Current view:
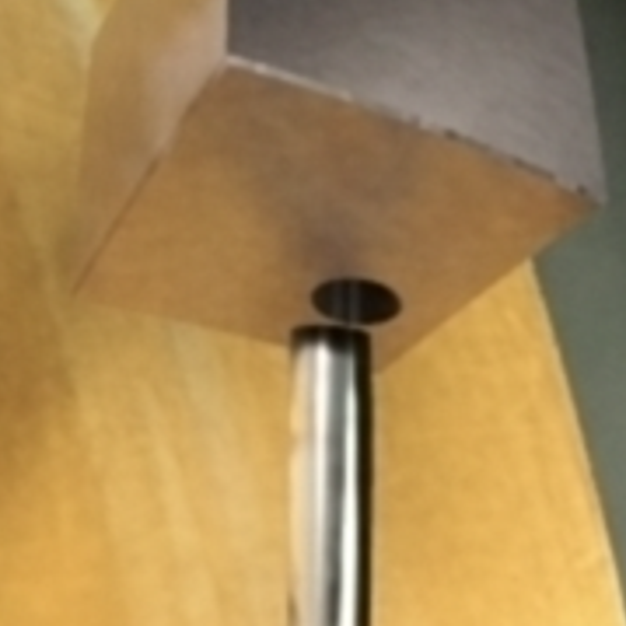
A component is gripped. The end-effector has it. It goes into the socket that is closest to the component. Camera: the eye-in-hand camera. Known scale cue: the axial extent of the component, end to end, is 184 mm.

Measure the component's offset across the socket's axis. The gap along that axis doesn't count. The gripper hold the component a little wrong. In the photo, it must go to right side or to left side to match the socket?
Right side
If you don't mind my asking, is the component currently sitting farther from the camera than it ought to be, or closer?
closer
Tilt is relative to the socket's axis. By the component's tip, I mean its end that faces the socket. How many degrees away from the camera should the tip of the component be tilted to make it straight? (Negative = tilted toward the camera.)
19°
